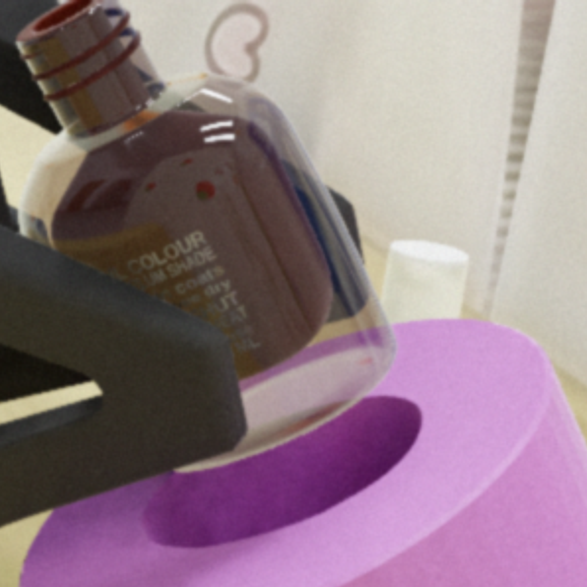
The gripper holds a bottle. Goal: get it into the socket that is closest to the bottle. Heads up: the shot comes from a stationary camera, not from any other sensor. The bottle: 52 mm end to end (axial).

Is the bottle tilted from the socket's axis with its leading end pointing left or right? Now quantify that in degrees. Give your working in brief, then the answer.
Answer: Leading end at [280, 408]
50 mm back along its center line: [73, 31]
If it were straight, that would be at [98, 27]
The difference has a component of 24.9 px left
At about 9.08 px/mm, that's 24.9 / 9.08 = 2.7 mm
Its back end leans asin(2.7 / 50) = 3° that way, so its leading end points right
Final answer: 3° right
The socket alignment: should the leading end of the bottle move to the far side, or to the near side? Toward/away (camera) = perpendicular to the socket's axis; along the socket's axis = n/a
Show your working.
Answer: Leading end at [280, 408], socket at [280, 470]
Gap along the axis ≈ 8.3 mm
Pushed straight in, it lands at [308, 467]
Its miss has a component of 9.9 px to the near side
Scale that way ≈ 3.4 px/mm
Offset = 9.9 / 3.4 = 2.9 mm
Final answer: Far side
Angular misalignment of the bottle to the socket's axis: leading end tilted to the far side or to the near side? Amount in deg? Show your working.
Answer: If it were straight, the bottle would be seen about 68° from end-on
It's seen about 72° from end-on
Its back end leans 72 - 68 = 4° to the far side, so its leading end points to the near side
Final answer: 4° to the near side
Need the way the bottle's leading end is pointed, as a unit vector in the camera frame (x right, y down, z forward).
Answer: [0.45, 0.83, 0.32]
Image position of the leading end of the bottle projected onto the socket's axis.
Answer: [252, 410]
